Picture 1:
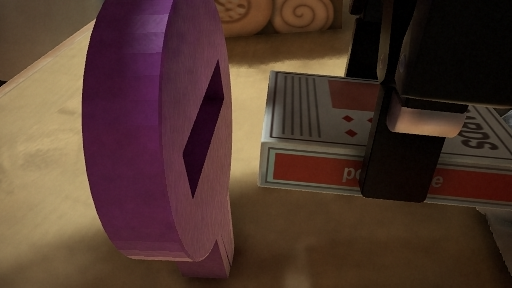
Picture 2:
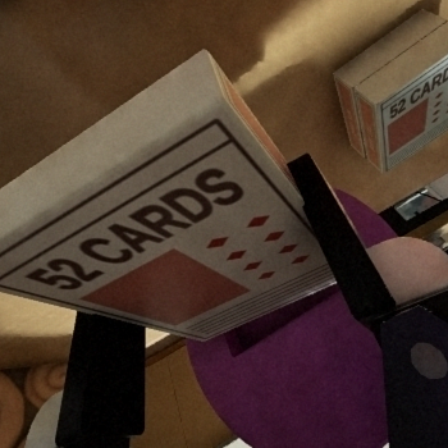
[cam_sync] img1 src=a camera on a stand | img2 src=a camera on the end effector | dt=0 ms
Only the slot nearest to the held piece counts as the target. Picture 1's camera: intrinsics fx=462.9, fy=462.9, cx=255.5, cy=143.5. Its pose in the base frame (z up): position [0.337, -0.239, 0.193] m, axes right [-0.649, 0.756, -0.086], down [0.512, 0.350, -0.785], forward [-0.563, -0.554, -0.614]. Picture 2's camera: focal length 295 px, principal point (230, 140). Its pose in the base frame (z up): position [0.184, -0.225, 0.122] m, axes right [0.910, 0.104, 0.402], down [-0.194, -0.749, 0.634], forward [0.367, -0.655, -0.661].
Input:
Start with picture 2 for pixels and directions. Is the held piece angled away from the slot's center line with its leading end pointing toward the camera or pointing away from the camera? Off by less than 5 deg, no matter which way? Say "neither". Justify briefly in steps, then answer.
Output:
Leading end at (268, 285)
50 mm back along its center line: (193, 238)
If it were straight, that would be at (205, 258)
The difference has a component of 19.5 px away from the camera
At about 3.08 px/mm, that's 19.5 / 3.08 = 6.3 mm
Its back end leans asin(6.3 / 50) = 7° that way, so its leading end points toward the camera
Answer: Toward
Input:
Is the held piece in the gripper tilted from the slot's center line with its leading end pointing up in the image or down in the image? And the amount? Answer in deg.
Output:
Down, 4 deg
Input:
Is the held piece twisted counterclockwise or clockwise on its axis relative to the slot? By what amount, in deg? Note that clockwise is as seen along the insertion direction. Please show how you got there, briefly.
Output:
Across its leading end, its midline runs from (199, 317) to (346, 249)
Matched to the slot, that would run from (202, 329) to (339, 238)
So it's rolled about 8° clockwise
Answer: Clockwise, 8 deg
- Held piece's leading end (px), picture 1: (264, 120)
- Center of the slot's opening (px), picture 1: (207, 121)
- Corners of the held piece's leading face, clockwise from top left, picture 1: (270, 69), (267, 106), (257, 187), (260, 140)
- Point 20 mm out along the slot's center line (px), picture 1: (256, 120)
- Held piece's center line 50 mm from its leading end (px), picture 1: (393, 132)
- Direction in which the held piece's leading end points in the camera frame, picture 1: [-1.00, -0.09, 0.03]
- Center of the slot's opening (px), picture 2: (285, 292)
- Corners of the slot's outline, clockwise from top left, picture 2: (215, 308), (334, 230), (366, 273), (232, 358)
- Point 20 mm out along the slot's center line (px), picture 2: (270, 286)
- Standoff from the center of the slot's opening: 23.1 mm
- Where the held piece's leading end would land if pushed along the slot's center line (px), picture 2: (285, 292)
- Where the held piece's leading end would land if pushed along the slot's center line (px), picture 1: (206, 121)
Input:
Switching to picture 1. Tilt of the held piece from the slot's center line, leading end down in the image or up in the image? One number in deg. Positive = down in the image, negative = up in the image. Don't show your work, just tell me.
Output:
-6
